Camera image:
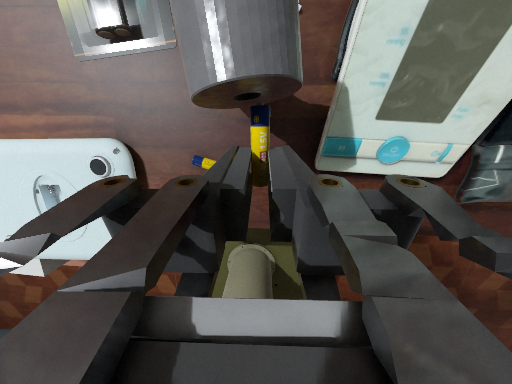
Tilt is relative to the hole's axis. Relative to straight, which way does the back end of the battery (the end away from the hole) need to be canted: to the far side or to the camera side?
Camera side
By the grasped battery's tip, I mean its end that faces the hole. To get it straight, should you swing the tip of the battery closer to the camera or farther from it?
farther
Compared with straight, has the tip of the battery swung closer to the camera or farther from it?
closer
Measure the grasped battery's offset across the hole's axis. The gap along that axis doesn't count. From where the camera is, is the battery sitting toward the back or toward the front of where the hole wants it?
back
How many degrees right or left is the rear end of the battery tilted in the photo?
7° left.
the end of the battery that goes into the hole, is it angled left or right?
right
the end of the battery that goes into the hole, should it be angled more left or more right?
left
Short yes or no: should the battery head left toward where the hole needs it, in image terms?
Yes
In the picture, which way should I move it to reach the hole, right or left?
left
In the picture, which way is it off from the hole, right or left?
right
